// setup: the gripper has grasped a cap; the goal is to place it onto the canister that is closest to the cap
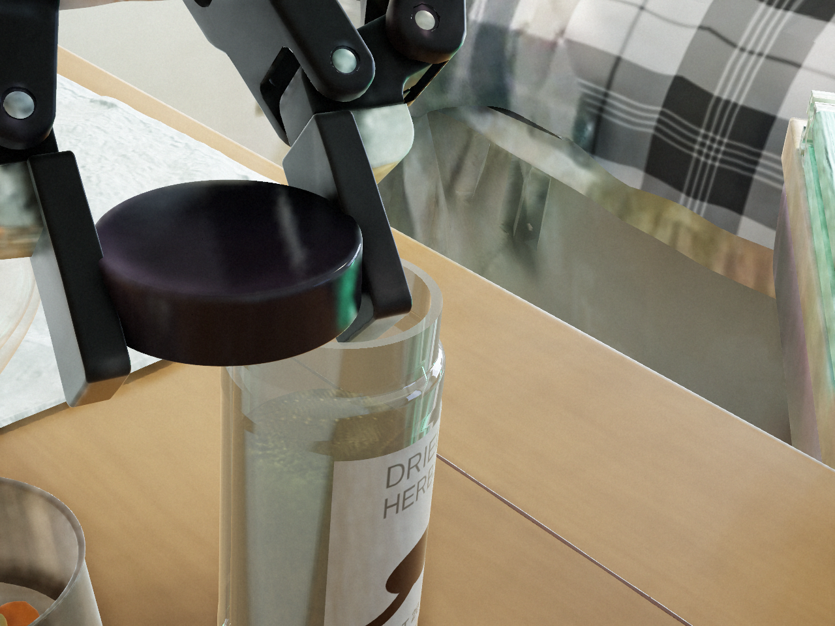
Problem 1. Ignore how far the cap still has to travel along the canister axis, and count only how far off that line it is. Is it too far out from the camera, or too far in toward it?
Too far in toward the camera, 16.1 mm.

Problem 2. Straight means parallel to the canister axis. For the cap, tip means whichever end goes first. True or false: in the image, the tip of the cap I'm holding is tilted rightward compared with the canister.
True

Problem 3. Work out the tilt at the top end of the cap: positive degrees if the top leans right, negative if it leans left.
-2°

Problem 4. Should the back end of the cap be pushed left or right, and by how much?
Right, 2°

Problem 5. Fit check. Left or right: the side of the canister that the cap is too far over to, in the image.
Left

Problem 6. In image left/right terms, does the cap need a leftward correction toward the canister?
No
